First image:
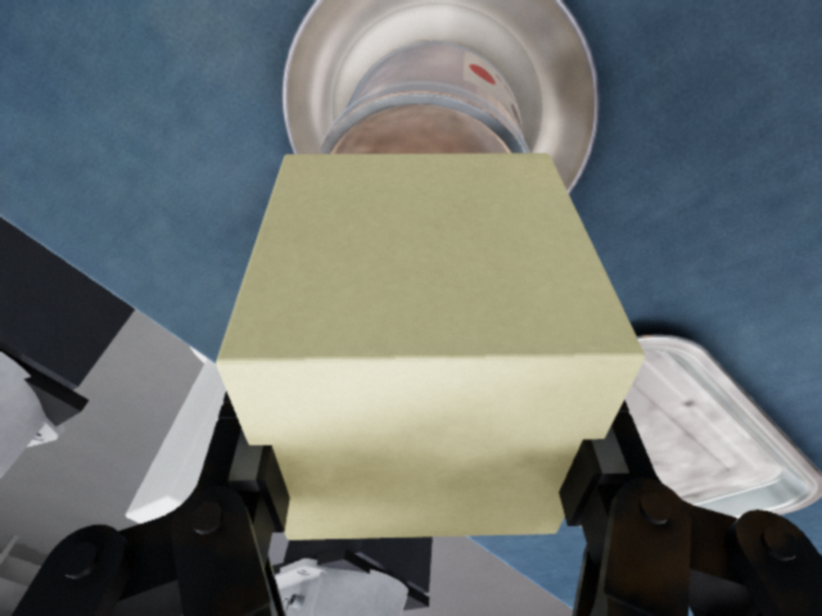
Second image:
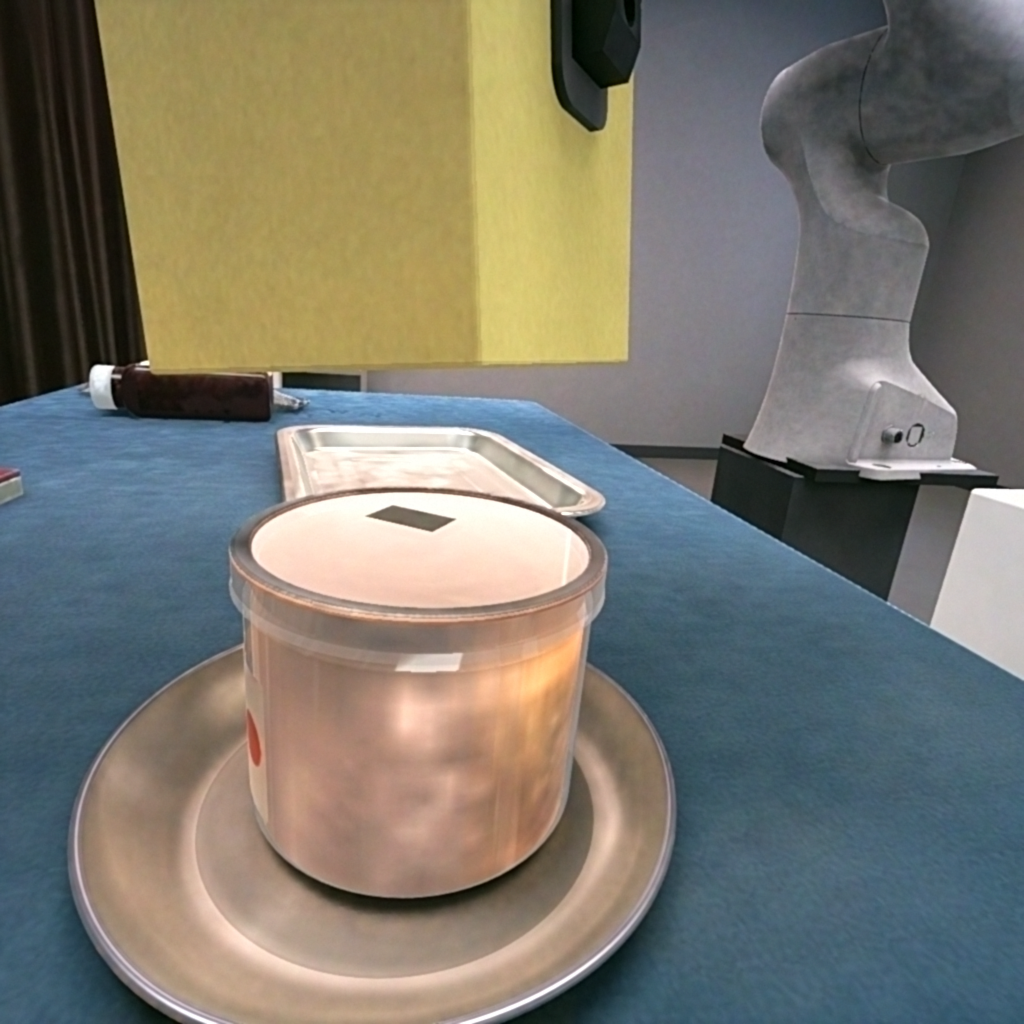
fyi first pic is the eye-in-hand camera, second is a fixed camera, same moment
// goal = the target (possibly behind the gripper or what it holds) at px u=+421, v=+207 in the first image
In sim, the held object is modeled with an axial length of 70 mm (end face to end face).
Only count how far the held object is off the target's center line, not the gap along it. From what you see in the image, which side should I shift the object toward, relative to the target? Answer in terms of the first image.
The left

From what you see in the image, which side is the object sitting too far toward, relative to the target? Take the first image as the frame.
The right

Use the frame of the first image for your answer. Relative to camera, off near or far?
Near

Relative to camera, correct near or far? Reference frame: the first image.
Far

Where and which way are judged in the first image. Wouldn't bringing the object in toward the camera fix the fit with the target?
No

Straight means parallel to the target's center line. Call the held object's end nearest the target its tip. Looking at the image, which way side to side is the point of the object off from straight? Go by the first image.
Left

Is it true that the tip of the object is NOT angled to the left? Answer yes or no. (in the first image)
no

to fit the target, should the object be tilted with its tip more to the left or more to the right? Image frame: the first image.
right
